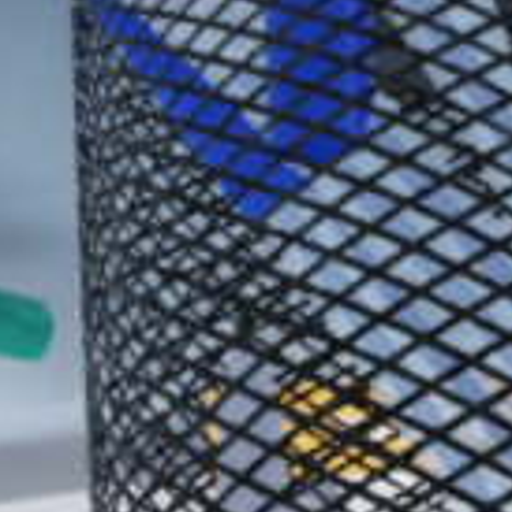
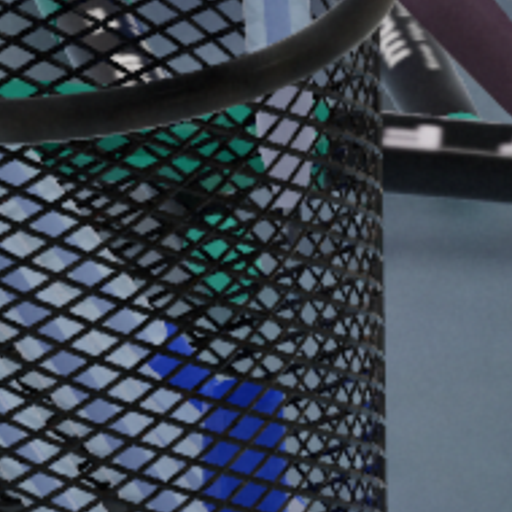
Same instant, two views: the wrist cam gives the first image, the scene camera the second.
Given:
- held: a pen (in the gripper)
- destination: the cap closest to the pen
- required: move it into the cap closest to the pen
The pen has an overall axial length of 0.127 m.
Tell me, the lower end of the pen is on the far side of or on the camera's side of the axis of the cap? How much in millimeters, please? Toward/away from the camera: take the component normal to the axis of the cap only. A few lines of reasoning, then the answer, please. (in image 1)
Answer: Image 1: leading end at x=244, y=294, cap at x=315, y=152
Image 2: leading end at x=294, y=250, cap at x=243, y=393
Let g be the gap along the axis, d the offset away from image 1's camera, and s the offset to the right in image 1
s ≈ -7.6 mm
In image 1 it looks 14.5 mm out along the axis: 0.91 g + 0.41 d + 0.01 s = 14.5
In image 2 it looks 6.6 mm across the axis (right is positive): -0.59 d - 0.81 s = 6.6
Solving: g = 16.4 mm, d = -0.8 mm
So: camera's side, 0.8 mm
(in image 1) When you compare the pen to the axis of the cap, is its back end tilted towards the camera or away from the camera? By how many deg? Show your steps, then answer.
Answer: If it were straight, the pen would be seen about 71° from end-on
It's seen about 74° from end-on
Its back end leans 74 - 71 = 3° away from the camera, so its leading end points towards the camera
So: away, 3°
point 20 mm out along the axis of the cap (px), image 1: x=321, y=328
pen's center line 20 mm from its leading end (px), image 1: x=252, y=484
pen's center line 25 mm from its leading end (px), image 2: x=280, y=50
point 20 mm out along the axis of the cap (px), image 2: x=238, y=237
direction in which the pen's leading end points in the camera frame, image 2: [0.09, 0.90, 0.43]
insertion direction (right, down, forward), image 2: [0.05, 0.88, 0.47]
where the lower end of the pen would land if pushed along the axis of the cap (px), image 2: x=298, y=377
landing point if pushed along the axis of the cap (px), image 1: x=240, y=151
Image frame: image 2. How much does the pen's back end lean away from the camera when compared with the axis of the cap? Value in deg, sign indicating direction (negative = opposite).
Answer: +2
